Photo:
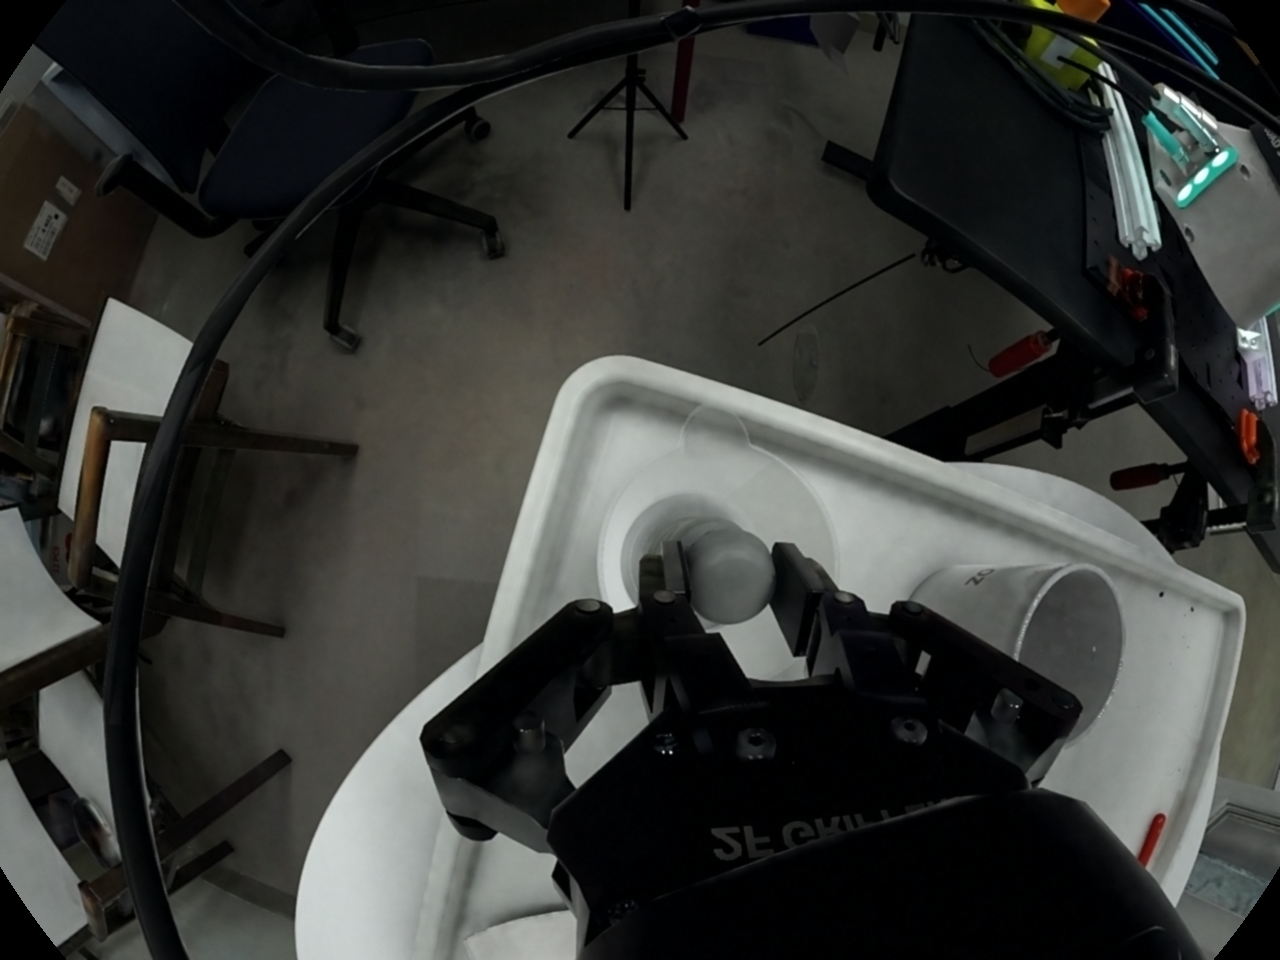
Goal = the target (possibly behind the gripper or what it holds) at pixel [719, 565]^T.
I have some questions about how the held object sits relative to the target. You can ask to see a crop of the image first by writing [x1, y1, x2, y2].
[660, 490, 820, 650]
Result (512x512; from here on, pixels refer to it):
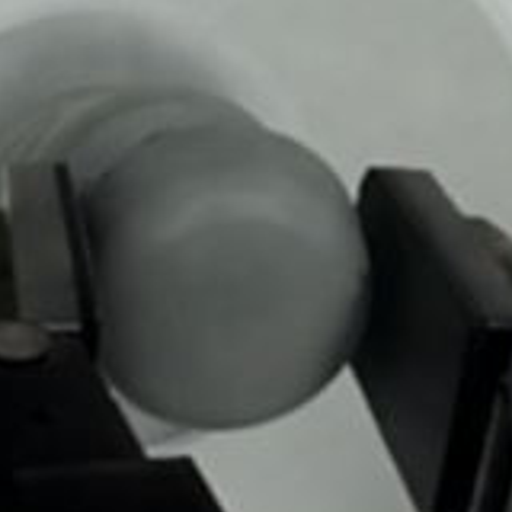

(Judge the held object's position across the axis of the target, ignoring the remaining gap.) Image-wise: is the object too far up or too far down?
Too far down

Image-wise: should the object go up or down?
Up

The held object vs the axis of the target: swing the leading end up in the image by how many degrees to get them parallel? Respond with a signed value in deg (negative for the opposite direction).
-24

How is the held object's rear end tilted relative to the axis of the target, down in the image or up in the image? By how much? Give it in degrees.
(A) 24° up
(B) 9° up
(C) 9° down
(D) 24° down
D

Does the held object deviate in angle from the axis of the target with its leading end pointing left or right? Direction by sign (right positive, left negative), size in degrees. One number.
+2

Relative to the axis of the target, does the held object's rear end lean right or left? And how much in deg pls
2° left

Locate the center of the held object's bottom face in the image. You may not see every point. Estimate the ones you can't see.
(214, 264)

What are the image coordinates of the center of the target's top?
(190, 241)

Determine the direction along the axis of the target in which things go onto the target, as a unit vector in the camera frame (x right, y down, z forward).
[-0.04, 0.15, 0.99]

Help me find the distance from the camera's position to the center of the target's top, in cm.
18.0 cm

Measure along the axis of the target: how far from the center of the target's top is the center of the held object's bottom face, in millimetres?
Unclear from nearly end-on: probably 4 to 23 mm. A side view would settle it.

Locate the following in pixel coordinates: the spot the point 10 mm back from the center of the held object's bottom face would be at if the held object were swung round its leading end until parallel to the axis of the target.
(235, 267)

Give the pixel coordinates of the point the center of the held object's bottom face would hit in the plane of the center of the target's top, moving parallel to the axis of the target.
(194, 262)
